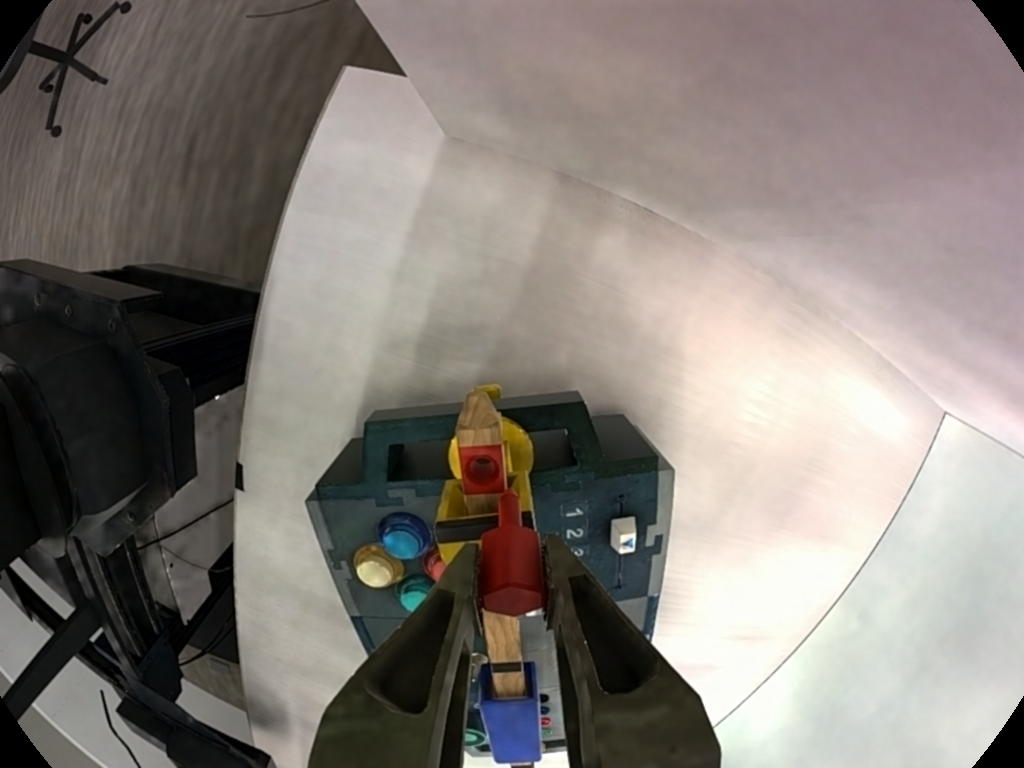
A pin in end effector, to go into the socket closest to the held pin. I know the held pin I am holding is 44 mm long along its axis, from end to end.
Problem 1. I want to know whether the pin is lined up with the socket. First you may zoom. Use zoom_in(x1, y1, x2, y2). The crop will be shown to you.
zoom_in(420, 400, 580, 560)
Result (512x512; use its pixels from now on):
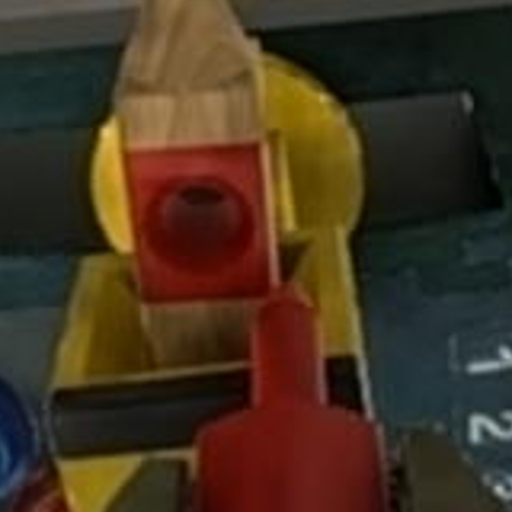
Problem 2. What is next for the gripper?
Tilt the pin's back end 15° toward the viewer, pivoting on its leading end. Shift the pin 9.7 mm to the left and 2.0 mm toward the viewer. Then guide it straight in.
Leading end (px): (285, 290)
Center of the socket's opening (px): (199, 226)
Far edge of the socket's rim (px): (198, 270)
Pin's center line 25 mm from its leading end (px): (291, 475)
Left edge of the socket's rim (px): (148, 224)
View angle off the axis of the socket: 27°
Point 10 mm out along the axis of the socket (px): (195, 268)
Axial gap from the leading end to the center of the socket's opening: 10.7 mm
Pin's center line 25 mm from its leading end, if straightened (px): (291, 426)
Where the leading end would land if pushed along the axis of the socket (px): (284, 244)
